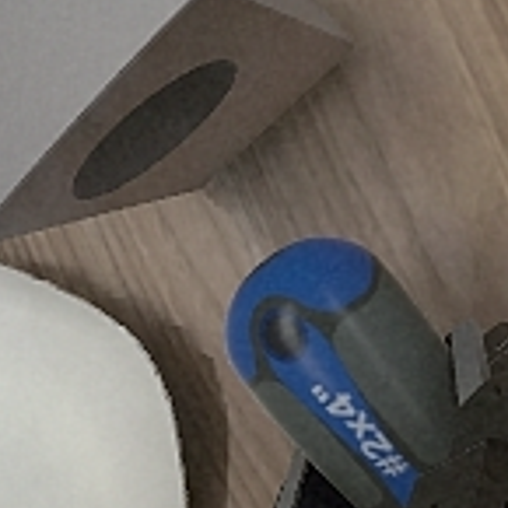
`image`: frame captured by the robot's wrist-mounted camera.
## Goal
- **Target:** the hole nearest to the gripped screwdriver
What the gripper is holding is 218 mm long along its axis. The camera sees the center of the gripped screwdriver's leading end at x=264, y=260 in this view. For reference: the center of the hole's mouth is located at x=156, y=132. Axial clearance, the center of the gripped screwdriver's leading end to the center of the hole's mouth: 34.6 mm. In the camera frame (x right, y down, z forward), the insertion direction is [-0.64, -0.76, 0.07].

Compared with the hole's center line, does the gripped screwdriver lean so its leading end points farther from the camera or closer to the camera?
farther
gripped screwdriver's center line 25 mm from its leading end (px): x=340, y=356
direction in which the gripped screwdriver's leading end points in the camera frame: [-0.62, -0.77, 0.11]
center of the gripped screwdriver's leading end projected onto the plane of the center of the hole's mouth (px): x=160, y=133
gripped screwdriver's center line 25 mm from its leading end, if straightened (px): x=342, y=354
